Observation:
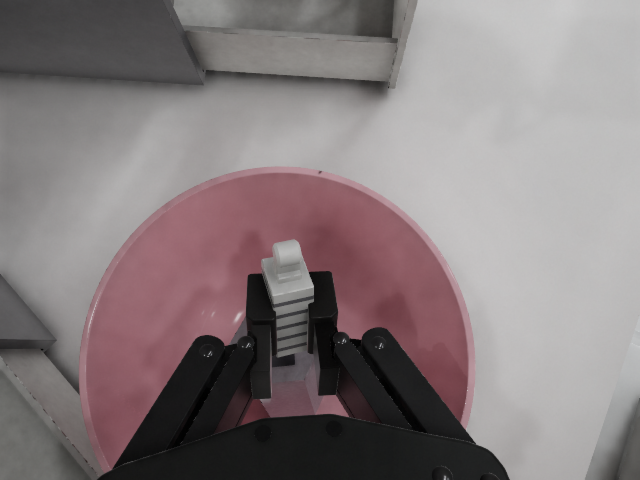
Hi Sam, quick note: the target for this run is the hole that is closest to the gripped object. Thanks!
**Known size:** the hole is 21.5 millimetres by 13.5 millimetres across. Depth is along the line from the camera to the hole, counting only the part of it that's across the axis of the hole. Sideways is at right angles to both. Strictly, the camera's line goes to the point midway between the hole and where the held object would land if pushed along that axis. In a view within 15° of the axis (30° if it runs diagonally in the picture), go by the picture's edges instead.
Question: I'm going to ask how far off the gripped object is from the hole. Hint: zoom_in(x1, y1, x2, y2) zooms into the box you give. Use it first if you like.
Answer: zoom_in(120, 200, 400, 480)
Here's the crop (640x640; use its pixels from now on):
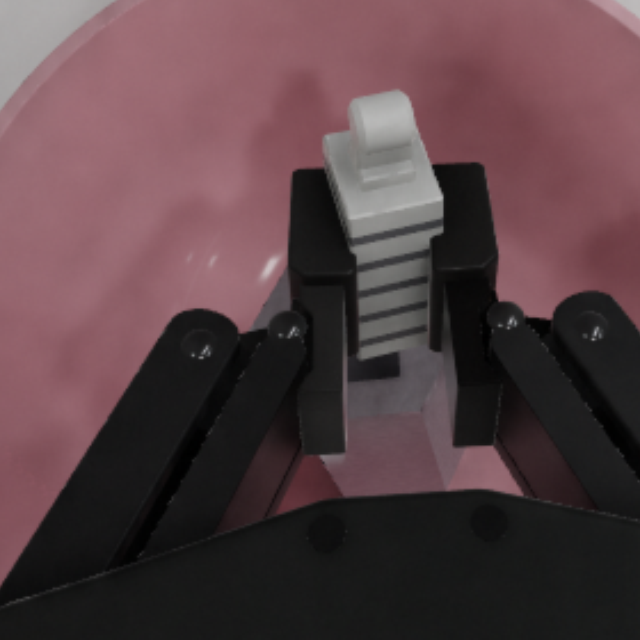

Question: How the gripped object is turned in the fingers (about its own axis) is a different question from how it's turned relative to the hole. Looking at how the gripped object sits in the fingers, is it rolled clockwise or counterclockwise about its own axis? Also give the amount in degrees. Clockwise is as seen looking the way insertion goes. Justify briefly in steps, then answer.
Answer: Across its leading end, its midline runs from [341, 301] to [423, 282]
Square in the fingers, that would run from [340, 293] to [424, 290]
So it's rolled about 13° counterclockwise
=> counterclockwise, 13 degrees

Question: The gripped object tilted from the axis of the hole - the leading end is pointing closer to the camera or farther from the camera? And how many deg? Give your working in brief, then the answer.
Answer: Leading end at [382, 292]
30 mm back along its center line: [381, 155]
If it were straight, that would be at [349, 188]
The difference has a component of 23.6 px farther from the camera
At about 6.99 px/mm, that's 23.6 / 6.99 = 3.4 mm
Its back end leans asin(3.4 / 30) = 7° that way, so its leading end points closer to the camera
=> closer, 7 degrees

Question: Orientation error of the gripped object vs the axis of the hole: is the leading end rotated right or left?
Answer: left

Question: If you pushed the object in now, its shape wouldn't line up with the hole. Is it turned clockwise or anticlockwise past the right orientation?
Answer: It's turned anticlockwise past it.

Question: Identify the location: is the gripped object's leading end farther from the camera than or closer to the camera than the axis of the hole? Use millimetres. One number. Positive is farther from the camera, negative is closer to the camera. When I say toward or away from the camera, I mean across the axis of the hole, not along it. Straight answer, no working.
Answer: -13.7

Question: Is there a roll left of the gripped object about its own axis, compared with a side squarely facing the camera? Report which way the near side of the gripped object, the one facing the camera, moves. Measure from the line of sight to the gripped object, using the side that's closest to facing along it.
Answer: no

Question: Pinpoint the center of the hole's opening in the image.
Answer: [358, 321]

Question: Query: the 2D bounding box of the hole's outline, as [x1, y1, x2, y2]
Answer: [318, 261, 400, 385]

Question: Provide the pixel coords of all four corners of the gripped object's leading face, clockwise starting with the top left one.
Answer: [325, 246], [404, 228], [443, 340], [358, 361]

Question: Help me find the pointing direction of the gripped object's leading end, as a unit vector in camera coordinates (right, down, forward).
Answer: [-0.04, 0.69, 0.73]

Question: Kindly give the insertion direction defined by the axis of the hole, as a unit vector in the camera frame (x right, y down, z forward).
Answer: [0.08, 0.56, 0.83]

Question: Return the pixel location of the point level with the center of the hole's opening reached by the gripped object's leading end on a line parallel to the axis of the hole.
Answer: [411, 382]
